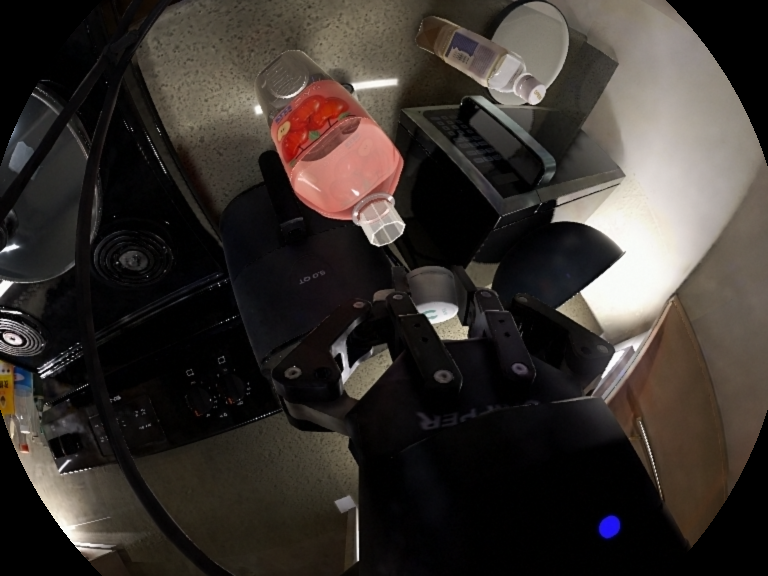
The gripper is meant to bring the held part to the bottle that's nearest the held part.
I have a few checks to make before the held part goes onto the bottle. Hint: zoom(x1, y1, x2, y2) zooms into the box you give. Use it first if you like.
zoom(350, 190, 500, 340)
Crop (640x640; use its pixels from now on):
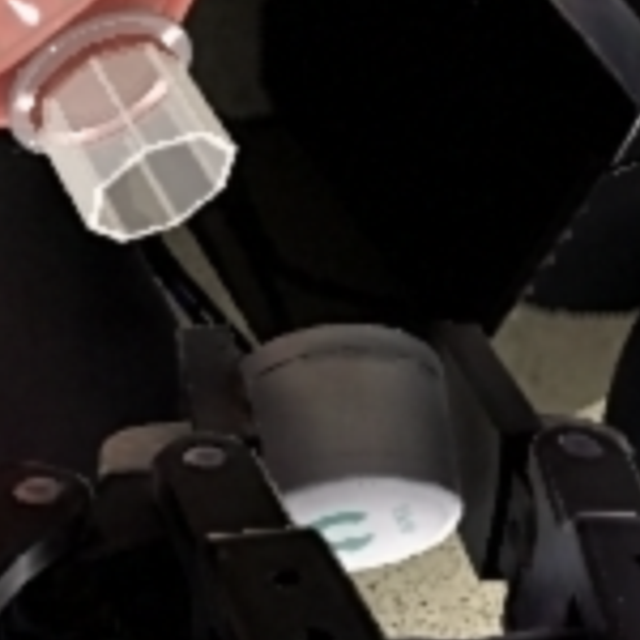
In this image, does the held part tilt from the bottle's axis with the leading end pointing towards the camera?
No
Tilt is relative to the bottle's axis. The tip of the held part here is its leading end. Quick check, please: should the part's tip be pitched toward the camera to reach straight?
Yes
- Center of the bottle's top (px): (162, 188)
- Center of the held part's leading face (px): (334, 384)
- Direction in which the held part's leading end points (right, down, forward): [-0.04, -0.86, 0.51]
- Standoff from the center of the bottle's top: 41.1 mm
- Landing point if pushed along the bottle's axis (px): (201, 169)
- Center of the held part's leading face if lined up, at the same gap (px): (292, 406)
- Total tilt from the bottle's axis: 26°
